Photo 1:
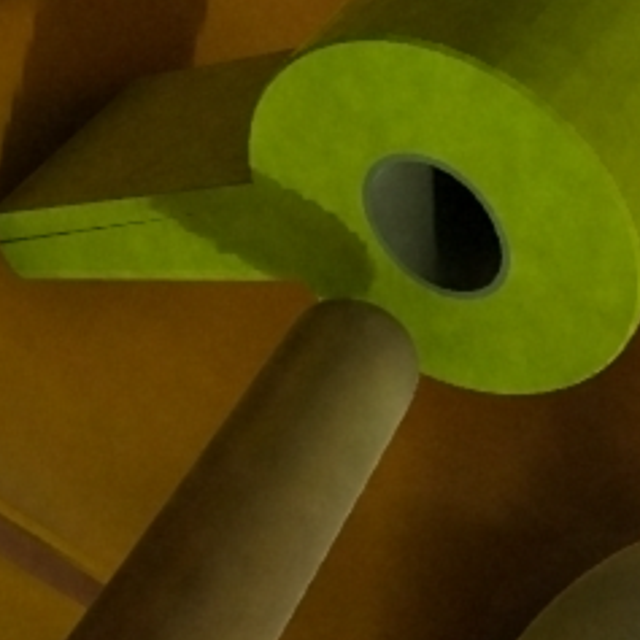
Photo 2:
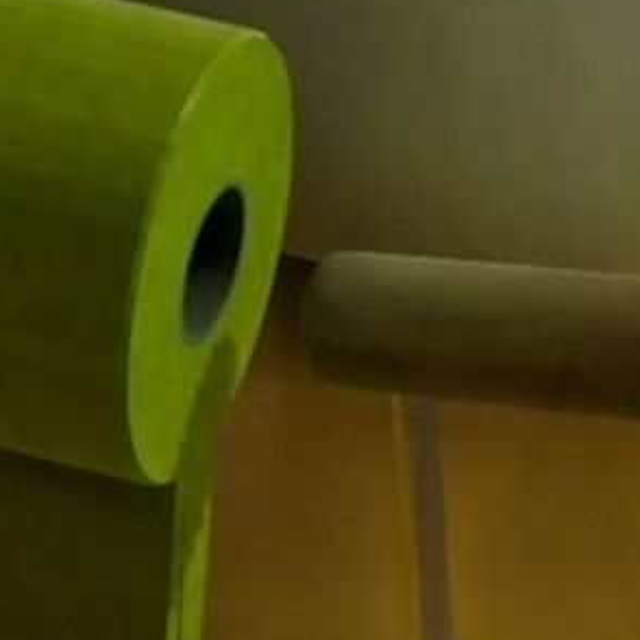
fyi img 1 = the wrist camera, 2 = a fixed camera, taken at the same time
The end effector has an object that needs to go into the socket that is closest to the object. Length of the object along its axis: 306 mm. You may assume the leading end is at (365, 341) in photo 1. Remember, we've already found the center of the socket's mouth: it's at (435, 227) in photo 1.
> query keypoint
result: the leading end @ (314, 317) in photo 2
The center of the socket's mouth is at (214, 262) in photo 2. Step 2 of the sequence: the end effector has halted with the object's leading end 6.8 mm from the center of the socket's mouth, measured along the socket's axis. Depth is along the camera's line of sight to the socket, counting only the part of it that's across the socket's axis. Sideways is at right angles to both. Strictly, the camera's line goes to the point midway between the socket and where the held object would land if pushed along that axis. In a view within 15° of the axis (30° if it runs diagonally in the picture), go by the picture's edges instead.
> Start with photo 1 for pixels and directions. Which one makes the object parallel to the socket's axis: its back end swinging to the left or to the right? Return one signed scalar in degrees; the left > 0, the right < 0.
+3.8
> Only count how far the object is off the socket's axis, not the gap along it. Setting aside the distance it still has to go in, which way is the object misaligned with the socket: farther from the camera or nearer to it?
Farther
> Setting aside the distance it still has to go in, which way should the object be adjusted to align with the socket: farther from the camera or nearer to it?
Nearer
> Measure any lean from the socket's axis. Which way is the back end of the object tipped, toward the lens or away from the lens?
Toward the lens
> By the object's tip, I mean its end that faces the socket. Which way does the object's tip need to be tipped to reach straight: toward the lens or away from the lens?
Toward the lens, by 11.1°.
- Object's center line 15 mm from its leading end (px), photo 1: (297, 451)
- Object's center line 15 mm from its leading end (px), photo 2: (483, 333)
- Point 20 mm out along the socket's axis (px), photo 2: (449, 319)
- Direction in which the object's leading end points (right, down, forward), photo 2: [-0.92, -0.12, 0.36]
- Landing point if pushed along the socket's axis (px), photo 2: (237, 298)
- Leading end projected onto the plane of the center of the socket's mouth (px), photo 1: (403, 292)
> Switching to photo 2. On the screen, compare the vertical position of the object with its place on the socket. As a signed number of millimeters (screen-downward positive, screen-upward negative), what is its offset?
+2 mm
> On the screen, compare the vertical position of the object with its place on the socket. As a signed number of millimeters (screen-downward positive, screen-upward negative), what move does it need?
-2 mm
